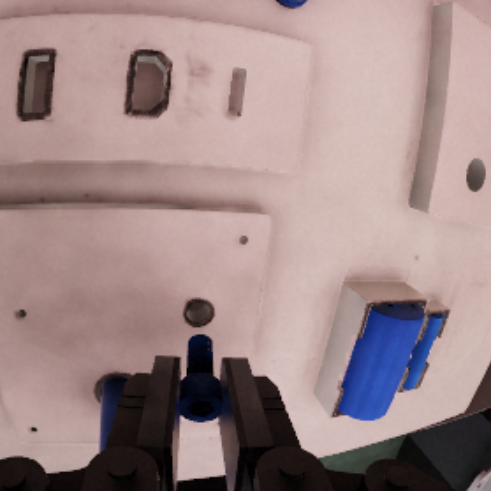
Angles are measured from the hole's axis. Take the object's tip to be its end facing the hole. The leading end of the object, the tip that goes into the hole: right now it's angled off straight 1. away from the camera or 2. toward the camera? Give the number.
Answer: 2
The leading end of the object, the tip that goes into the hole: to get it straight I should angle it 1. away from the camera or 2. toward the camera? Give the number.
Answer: 1
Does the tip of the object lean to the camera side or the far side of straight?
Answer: It leans to the camera side, by 4°.
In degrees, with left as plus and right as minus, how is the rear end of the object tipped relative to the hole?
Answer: +12°
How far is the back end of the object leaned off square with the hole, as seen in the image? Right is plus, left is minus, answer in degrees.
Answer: -12°
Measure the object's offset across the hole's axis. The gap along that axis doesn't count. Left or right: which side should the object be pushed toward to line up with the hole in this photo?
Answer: right
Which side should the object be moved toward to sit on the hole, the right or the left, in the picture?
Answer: right
